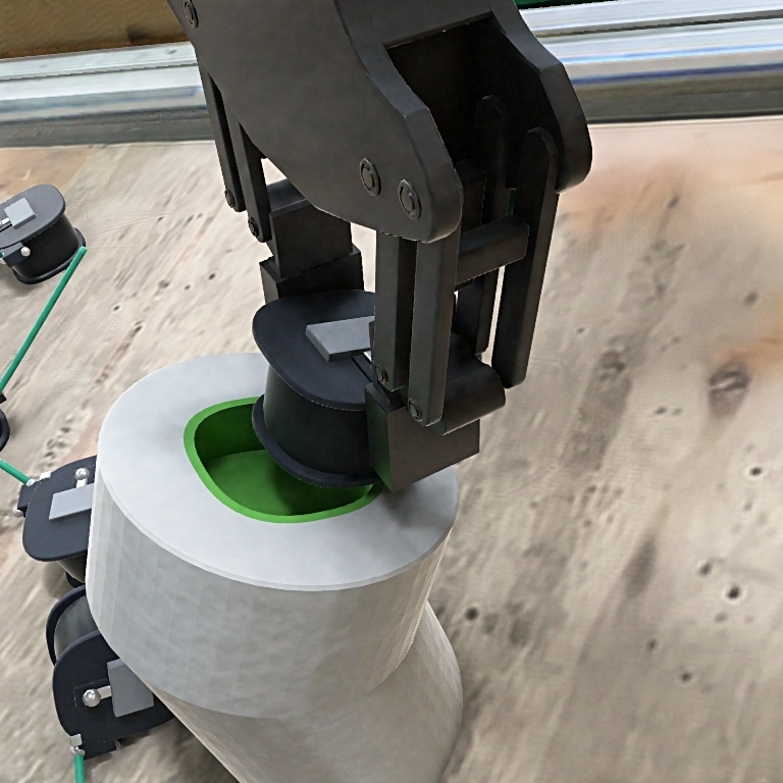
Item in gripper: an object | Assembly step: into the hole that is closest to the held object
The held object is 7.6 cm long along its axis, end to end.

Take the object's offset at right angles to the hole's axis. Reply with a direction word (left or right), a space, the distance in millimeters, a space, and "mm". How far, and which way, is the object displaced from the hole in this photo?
right 8.7 mm
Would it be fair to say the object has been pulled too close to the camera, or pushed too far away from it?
pushed
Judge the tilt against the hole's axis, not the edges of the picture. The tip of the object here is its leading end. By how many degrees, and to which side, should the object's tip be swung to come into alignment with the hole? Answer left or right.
2 degrees, left
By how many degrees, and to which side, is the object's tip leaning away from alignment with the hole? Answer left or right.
2 degrees, right
